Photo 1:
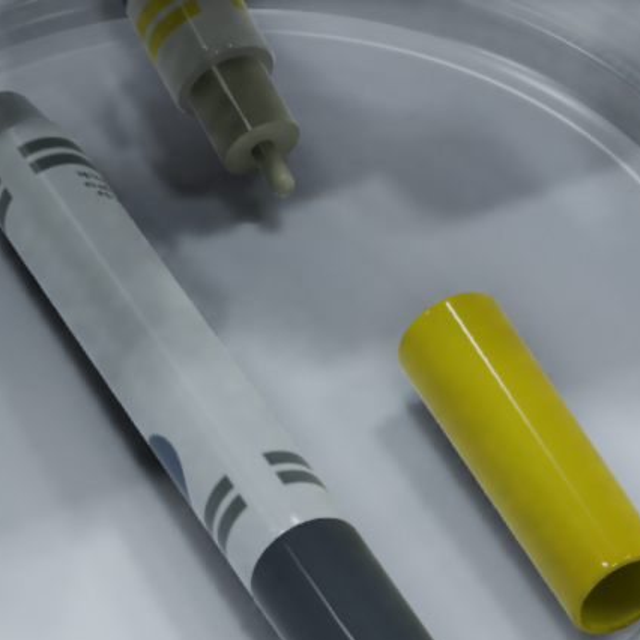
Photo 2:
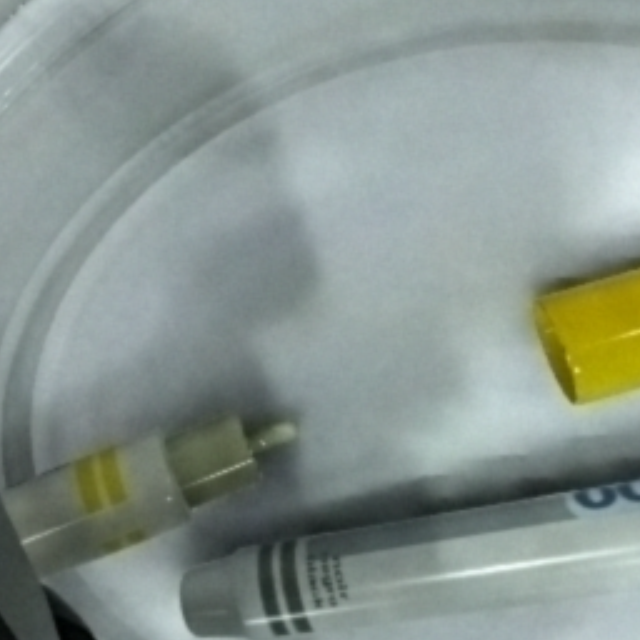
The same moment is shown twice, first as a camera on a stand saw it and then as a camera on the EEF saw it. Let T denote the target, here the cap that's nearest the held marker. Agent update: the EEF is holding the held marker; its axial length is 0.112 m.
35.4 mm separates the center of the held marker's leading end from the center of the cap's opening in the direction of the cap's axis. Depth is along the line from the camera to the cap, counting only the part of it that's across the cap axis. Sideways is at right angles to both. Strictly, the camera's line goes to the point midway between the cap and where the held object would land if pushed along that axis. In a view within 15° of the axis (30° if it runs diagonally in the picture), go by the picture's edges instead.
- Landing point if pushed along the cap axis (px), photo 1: [410, 380]
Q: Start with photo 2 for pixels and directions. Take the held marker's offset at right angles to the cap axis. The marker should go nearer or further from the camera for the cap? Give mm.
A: Nearer, 7.9 mm.
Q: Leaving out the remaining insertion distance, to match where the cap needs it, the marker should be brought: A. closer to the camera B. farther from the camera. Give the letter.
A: A
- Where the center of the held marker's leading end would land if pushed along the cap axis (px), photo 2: [545, 354]
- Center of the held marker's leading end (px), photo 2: [298, 425]
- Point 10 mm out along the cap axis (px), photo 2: [477, 374]
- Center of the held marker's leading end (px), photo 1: [287, 193]
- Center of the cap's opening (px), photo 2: [554, 352]
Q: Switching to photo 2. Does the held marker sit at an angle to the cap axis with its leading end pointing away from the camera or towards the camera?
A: Away
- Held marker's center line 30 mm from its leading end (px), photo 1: [192, 21]
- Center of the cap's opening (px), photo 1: [448, 334]
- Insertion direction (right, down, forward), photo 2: [0.93, -0.32, -0.20]
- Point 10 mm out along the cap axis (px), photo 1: [412, 280]
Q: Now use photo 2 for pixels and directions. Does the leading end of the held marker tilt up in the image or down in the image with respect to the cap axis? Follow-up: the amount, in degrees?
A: Up, 5 degrees
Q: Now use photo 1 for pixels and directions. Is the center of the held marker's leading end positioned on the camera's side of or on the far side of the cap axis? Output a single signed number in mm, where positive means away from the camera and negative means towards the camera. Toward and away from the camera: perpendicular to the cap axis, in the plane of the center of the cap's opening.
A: 3.5
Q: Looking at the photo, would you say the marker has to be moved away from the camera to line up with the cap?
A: No
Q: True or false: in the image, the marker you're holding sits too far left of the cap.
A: True
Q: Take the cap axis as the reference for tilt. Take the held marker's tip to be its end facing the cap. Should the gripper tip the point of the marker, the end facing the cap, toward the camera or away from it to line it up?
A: Toward the camera
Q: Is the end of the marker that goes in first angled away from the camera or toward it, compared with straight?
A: away
